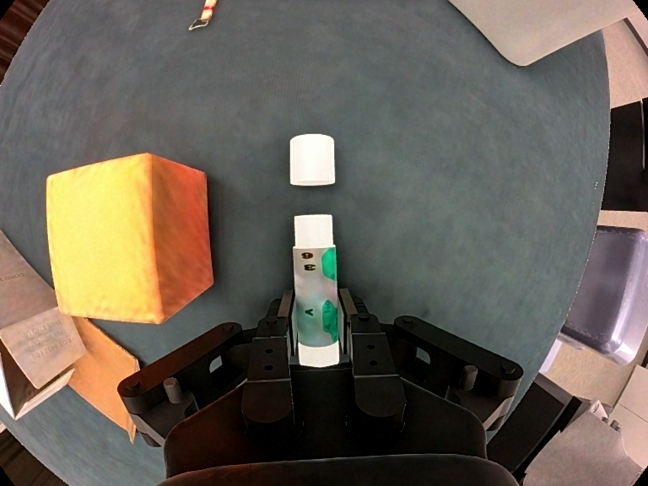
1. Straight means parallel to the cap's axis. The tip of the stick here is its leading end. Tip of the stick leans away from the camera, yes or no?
Yes
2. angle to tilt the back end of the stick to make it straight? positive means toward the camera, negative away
-3.6°
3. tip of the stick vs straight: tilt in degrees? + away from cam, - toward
+3.6°
